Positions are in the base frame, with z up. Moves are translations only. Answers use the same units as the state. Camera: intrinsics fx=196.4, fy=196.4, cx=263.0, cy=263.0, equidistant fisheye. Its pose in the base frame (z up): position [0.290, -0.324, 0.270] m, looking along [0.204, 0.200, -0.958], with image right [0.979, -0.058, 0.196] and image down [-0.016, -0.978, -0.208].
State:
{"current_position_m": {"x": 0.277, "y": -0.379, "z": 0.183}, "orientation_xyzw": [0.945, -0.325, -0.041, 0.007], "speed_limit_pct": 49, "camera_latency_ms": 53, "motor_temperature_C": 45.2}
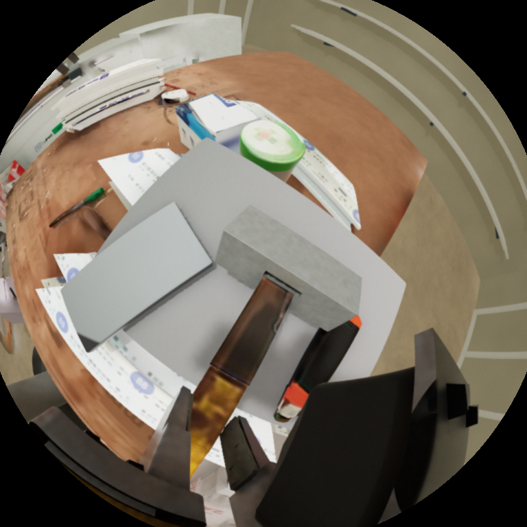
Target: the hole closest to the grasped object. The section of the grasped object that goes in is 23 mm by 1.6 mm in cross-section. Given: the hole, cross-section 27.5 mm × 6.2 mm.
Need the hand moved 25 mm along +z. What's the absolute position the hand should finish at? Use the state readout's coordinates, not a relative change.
{"x": 0.277, "y": -0.379, "z": 0.208}

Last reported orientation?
[0.945, -0.325, -0.041, 0.007]
